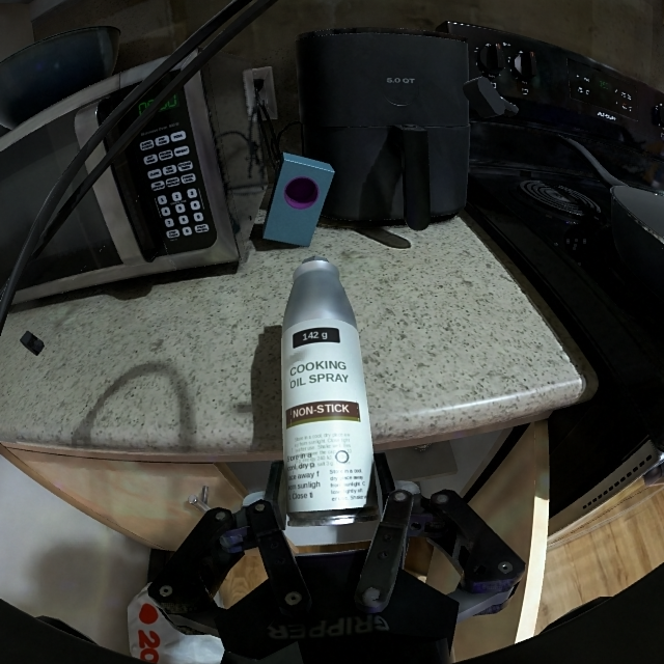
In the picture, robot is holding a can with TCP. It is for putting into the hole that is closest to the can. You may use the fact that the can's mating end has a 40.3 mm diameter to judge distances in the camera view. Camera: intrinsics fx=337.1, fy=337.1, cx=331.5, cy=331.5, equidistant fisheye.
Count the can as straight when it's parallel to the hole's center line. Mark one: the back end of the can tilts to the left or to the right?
left
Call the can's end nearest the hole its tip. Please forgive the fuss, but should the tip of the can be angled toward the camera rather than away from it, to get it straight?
No
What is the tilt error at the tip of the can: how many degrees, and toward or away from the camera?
15° toward the camera
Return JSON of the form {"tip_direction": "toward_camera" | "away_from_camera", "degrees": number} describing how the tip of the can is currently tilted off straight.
{"tip_direction": "toward_camera", "degrees": 15}
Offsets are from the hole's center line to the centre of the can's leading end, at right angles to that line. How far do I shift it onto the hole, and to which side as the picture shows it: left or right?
4.1 mm to the right
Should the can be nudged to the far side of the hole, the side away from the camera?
Yes
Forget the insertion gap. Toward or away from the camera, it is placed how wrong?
Too much toward the camera
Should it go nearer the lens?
No
